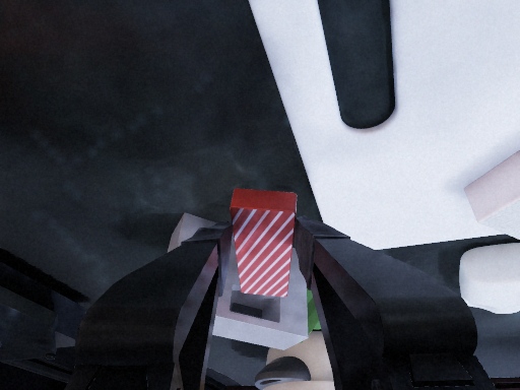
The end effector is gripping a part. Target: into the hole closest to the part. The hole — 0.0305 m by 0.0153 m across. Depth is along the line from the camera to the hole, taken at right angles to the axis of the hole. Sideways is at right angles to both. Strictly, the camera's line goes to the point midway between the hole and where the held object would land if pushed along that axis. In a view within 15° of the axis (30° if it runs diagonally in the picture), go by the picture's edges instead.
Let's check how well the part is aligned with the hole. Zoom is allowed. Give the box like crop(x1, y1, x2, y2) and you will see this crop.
crop(200, 120, 470, 390)
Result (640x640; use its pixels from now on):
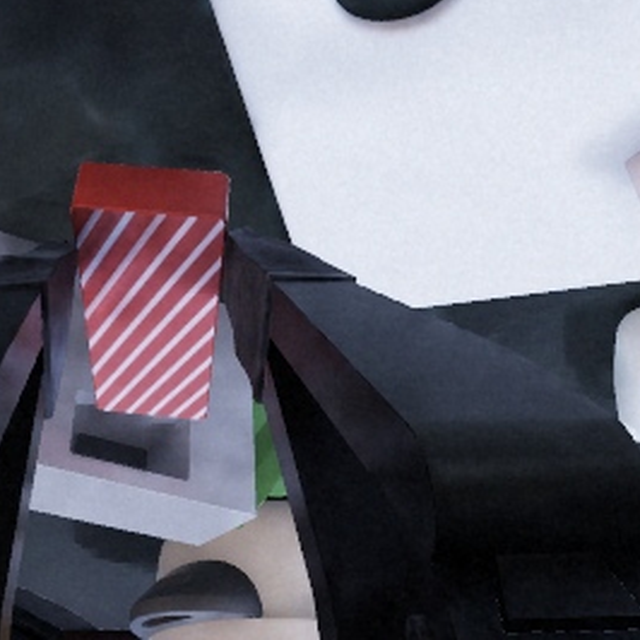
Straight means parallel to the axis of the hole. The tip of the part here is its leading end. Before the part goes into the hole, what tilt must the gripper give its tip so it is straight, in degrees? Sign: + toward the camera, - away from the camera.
+20°
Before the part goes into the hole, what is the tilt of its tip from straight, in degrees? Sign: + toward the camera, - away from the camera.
-20°
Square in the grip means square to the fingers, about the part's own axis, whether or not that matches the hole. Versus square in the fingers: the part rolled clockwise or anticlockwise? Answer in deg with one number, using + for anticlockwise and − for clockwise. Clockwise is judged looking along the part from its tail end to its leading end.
-7
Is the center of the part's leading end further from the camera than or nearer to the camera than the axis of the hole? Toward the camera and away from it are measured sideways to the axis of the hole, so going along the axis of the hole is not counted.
further
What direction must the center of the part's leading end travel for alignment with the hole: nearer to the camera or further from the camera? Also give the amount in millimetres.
3.9 mm nearer
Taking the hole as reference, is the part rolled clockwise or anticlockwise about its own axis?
clockwise
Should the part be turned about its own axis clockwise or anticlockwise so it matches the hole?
anticlockwise
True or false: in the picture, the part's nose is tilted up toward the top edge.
False
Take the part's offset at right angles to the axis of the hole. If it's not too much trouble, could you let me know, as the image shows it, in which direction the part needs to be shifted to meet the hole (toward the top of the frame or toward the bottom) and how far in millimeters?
Toward the bottom of the frame, 4.1 mm
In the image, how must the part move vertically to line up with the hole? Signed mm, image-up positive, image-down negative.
-4.1 mm
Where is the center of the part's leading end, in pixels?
(153, 395)
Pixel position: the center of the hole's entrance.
(132, 435)
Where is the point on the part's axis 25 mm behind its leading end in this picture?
(152, 342)
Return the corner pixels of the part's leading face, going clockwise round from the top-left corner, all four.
(102, 371), (208, 381), (206, 421), (96, 410)
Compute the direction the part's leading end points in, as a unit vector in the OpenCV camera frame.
[0.02, 0.64, 0.77]
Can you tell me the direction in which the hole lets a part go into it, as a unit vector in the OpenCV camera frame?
[-0.45, 0.55, 0.70]
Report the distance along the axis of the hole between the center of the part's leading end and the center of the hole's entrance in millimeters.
10.4 mm
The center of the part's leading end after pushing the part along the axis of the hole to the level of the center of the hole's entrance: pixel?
(133, 412)
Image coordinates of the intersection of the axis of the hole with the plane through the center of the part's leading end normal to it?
(153, 419)
